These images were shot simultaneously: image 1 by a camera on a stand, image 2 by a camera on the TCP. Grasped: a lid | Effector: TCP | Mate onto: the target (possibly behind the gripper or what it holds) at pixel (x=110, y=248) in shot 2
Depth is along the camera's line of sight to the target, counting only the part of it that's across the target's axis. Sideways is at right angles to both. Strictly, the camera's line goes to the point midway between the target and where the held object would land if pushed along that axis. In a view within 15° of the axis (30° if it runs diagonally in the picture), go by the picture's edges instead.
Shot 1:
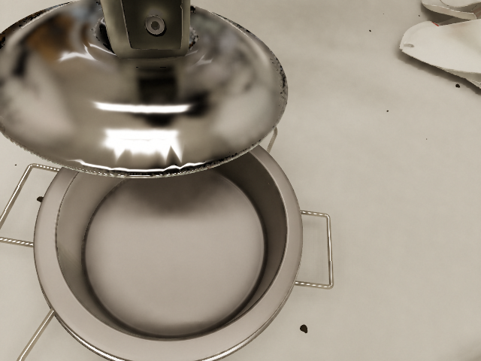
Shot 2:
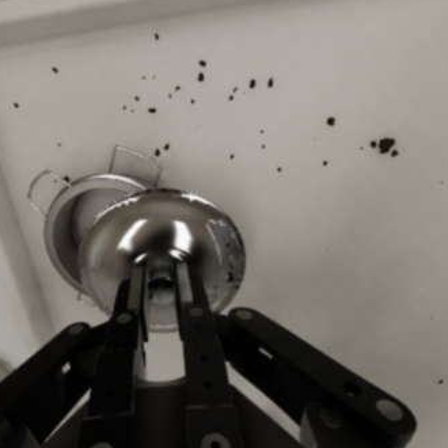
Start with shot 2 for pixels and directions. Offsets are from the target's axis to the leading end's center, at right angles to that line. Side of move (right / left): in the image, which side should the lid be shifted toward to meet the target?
Left

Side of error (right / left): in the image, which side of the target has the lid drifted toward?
Right

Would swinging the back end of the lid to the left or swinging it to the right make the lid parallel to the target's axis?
Left

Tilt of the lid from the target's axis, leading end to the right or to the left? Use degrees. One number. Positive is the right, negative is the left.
-8

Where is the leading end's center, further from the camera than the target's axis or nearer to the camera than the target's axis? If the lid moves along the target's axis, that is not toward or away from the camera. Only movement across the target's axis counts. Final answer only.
Nearer

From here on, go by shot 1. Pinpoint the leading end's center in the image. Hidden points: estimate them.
(149, 65)

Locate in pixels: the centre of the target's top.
(180, 214)

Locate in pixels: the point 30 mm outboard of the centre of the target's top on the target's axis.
(181, 175)

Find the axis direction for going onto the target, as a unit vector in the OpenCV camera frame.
[-0.18, 0.48, 0.86]

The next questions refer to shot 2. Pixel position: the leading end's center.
(161, 269)

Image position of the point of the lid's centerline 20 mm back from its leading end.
(162, 289)

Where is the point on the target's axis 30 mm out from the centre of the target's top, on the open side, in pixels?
(96, 269)

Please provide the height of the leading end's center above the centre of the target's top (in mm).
34.3 mm

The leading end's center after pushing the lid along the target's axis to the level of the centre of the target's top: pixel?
(168, 244)

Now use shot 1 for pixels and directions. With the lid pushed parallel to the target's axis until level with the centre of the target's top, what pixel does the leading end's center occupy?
(155, 128)

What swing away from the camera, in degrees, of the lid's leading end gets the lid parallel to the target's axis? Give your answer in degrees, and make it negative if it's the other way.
8

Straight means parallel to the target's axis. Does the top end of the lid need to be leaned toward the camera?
Yes
